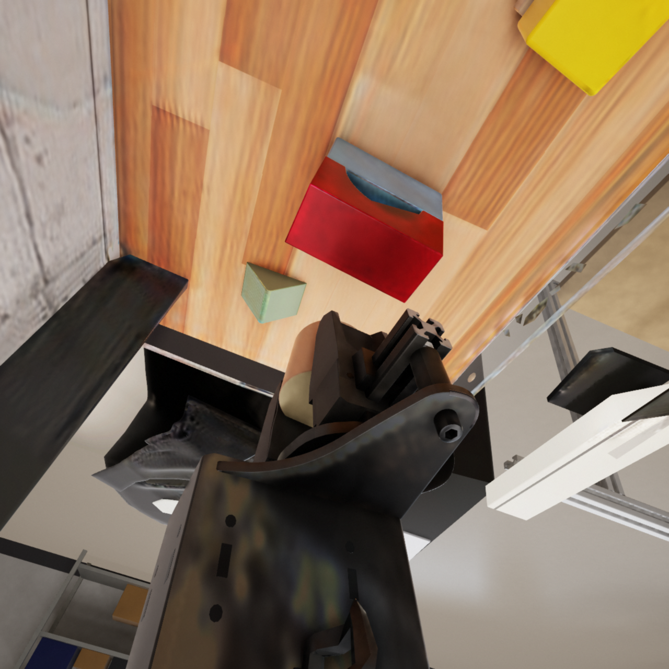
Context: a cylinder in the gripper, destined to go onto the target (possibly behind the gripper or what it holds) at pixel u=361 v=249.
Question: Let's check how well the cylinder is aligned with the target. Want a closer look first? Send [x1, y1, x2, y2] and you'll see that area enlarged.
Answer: [220, 120, 520, 420]
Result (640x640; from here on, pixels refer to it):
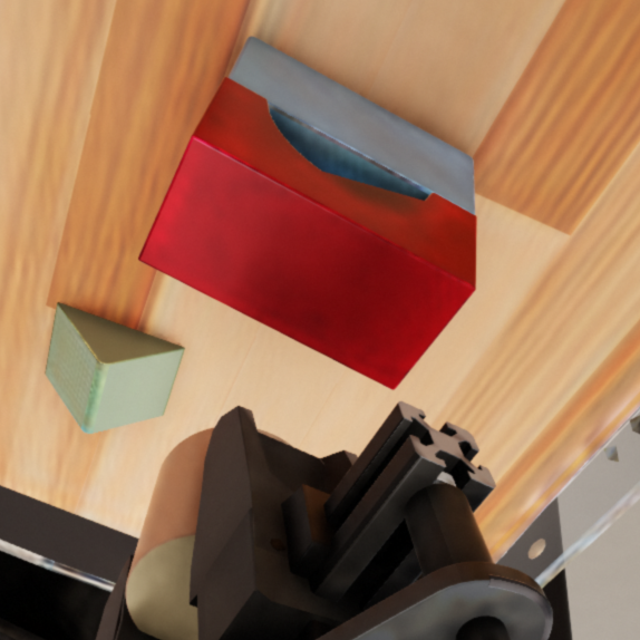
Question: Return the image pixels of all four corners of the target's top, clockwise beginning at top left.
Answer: (190, 136), (478, 288), (394, 392), (135, 264)
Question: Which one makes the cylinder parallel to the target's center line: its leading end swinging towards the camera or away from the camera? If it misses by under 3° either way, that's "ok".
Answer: towards
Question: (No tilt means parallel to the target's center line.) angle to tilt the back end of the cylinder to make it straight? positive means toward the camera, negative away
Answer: -9°
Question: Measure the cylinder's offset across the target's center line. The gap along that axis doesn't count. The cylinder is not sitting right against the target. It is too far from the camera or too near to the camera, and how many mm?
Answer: Too far from the camera, by 22.6 mm.
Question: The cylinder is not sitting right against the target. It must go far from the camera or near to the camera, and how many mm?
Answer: Near to the camera, by 22.6 mm.
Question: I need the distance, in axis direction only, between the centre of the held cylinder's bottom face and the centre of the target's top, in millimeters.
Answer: 38.4
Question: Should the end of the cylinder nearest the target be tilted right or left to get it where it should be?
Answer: right
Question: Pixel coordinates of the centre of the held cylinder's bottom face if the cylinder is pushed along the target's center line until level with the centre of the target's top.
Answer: (271, 363)
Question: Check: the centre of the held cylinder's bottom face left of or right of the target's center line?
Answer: left
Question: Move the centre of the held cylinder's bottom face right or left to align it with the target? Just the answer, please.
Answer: right
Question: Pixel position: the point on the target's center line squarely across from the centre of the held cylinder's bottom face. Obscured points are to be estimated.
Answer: (270, 402)
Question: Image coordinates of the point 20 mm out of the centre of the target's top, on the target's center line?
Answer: (286, 336)
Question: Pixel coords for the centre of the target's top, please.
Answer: (301, 276)
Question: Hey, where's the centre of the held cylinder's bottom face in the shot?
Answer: (237, 491)
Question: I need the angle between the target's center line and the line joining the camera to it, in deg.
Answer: 32
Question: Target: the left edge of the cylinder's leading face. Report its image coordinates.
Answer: (158, 474)
